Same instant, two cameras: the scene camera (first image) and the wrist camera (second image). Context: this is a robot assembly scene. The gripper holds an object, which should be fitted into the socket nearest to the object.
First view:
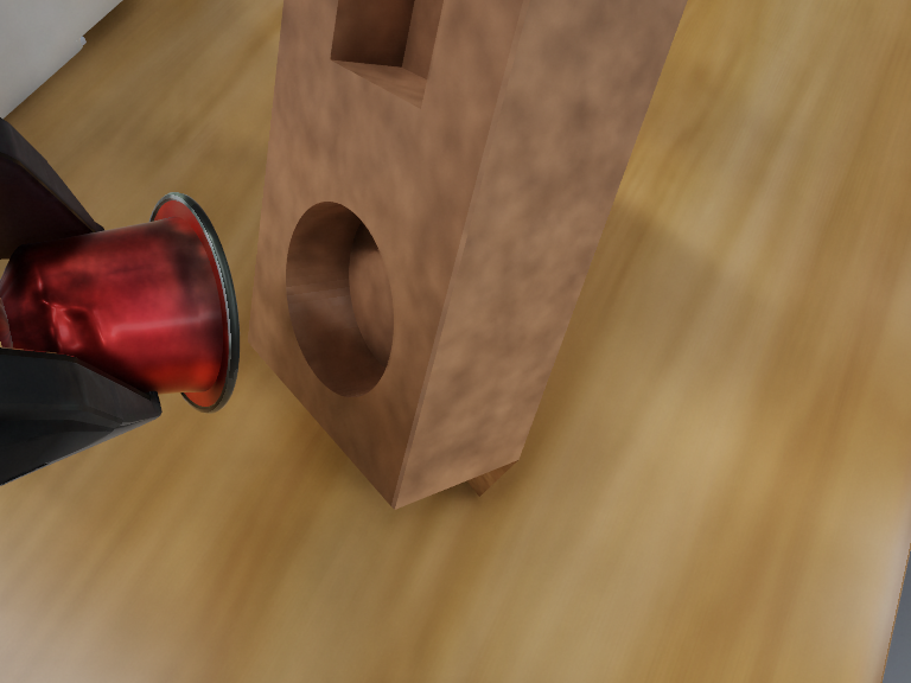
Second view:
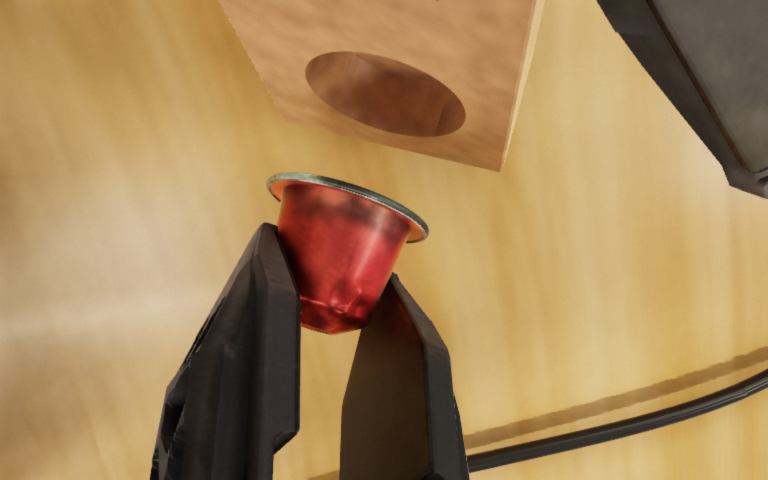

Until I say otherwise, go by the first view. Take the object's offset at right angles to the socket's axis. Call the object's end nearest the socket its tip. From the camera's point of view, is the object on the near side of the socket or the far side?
The near side.
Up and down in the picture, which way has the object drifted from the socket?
Up
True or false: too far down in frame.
False
